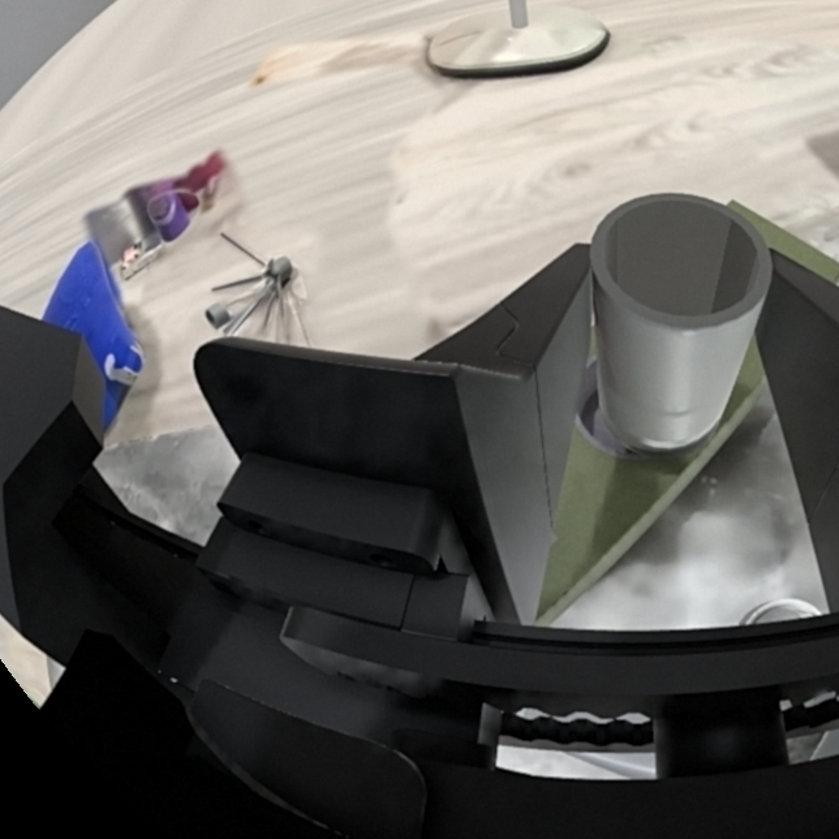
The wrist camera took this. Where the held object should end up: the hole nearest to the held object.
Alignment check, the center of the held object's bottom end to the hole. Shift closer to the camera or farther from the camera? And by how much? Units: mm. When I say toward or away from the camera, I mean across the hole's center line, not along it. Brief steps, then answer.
Bottom at [660, 403], hole at [634, 399]
Gap along the axis ≈ 10.4 mm
Pushed straight in, it lands at [658, 417]
Its miss has a component of 15.9 px closer to the camera
Scale that way ≈ 3.04 px/mm
Offset = 15.9 / 3.04 = 5.2 mm
Final answer: Farther, 5.2 mm
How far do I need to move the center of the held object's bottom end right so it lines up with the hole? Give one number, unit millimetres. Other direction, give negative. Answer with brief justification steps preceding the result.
Bottom at [660, 403], hole at [634, 399]
Gap along the axis ≈ 10.4 mm
Pushed straight in, it lands at [658, 417]
Its miss has a component of 25.4 px right
Scale that way ≈ 3.37 px/mm
Offset = 25.4 / 3.37 = 7.5 mm
Final answer: -7.5
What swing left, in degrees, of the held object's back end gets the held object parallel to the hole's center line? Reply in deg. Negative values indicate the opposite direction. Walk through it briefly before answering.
Bottom at [660, 403]
50 mm back along its center line: [676, 294]
If it were straight, that would be at [674, 302]
The difference has a component of 1.3 px right
At about 4.98 px/mm, that's 1.3 / 4.98 = 0.3 mm
Its back end leans asin(0.3 / 50) = 0° that way
Final answer: 0
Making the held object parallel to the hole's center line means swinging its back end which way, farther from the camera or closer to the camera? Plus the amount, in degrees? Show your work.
If it were straight, the held object would be seen about 24° from end-on
It's seen about 26° from end-on
Its back end leans 26 - 24 = 2° farther from the camera, so its bottom points closer to the camera
Final answer: Closer, 2°
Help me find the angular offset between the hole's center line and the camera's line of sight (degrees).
24°
